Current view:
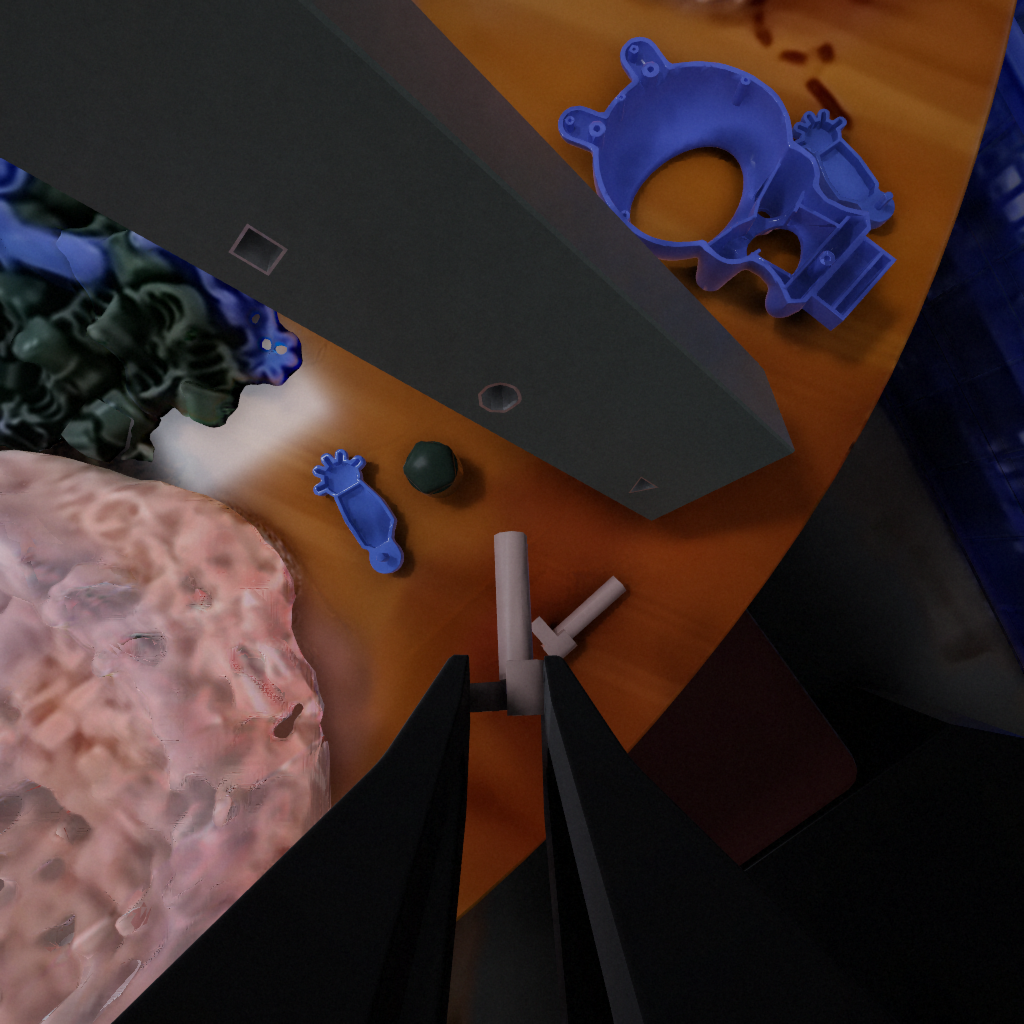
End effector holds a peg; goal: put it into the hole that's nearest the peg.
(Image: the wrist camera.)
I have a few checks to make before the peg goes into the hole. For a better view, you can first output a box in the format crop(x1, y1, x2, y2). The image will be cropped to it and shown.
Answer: crop(360, 350, 770, 760)
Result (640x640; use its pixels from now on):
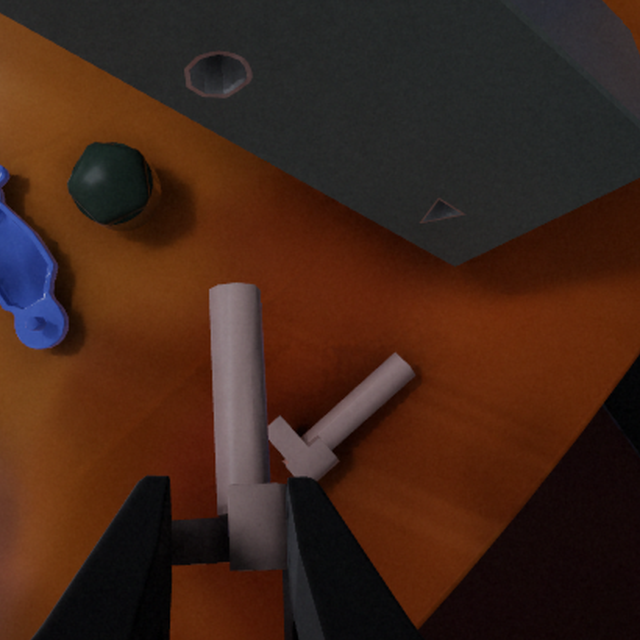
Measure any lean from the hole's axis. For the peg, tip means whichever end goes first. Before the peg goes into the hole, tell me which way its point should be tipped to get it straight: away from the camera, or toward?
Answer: Away
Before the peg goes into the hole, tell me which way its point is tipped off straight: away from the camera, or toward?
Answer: Toward
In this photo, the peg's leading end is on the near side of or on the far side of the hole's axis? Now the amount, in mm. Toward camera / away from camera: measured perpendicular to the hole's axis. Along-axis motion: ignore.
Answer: 2.7 mm to the far side
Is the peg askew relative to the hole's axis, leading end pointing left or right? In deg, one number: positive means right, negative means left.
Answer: 1.8
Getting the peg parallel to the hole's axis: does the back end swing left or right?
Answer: right
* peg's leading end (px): [234, 290]
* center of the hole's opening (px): [217, 75]
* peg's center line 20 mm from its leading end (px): [241, 456]
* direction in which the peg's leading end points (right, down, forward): [-0.04, -0.94, 0.33]
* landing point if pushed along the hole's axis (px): [219, 88]
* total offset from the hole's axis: 2.7 mm
